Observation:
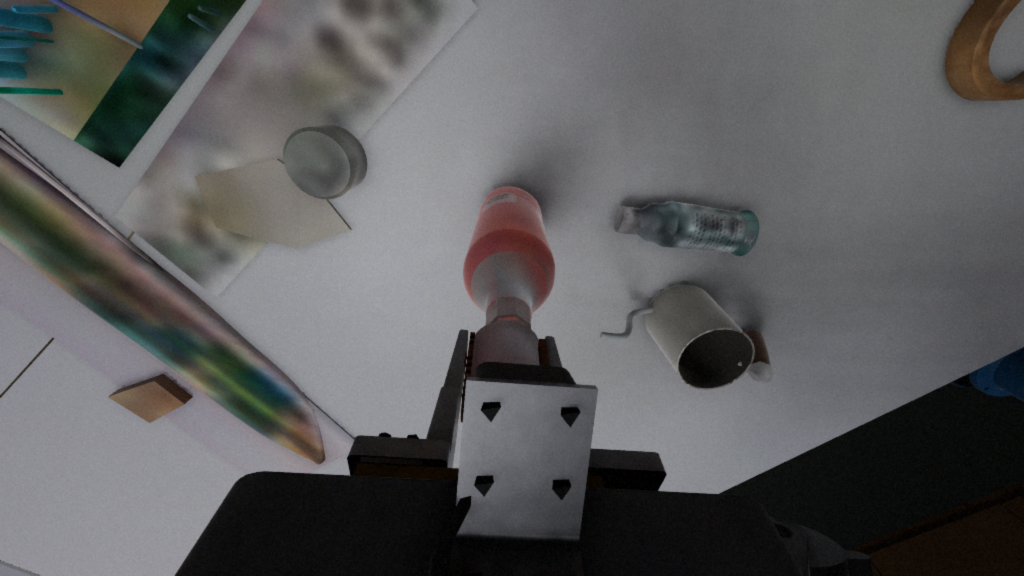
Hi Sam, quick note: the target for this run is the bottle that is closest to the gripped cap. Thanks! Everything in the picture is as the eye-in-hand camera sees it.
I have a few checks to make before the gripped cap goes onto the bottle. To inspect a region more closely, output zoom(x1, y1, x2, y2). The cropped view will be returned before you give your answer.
zoom(450, 280, 590, 420)
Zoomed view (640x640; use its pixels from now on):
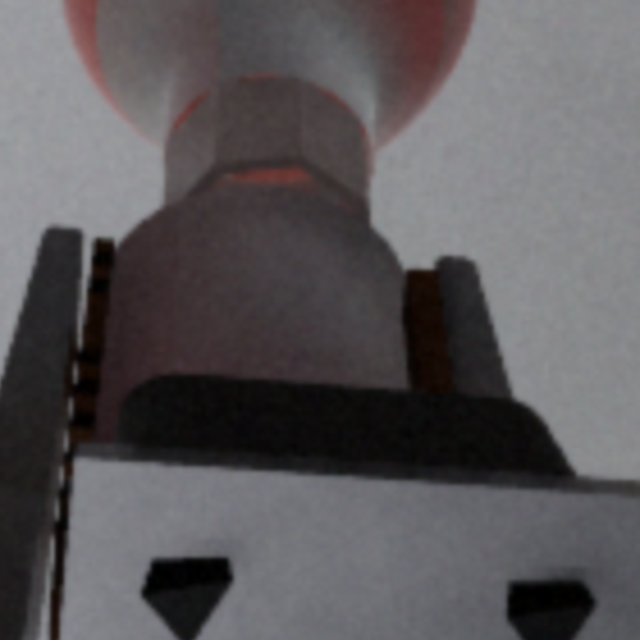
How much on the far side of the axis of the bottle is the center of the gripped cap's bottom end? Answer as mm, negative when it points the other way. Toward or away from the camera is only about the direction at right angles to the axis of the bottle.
-3
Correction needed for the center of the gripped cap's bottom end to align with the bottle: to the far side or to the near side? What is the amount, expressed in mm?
far side, 3 mm
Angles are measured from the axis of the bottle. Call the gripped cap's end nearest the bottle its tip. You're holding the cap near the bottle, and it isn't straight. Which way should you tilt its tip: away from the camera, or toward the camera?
away
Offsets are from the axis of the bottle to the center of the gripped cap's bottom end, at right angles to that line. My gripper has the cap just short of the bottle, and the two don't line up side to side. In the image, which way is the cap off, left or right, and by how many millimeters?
Left, 2 mm
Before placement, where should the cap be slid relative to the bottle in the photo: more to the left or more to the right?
It should be slid more to the right.
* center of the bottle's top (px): [268, 248]
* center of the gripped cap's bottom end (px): [253, 308]
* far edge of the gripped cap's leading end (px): [254, 419]
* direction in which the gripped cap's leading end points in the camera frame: [-0.01, -0.56, 0.83]
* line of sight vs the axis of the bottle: 33.3°
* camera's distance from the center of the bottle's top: 18.7 cm
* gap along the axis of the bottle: 15 mm
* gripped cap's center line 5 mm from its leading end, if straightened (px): [253, 338]
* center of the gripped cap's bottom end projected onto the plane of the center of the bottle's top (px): [254, 226]
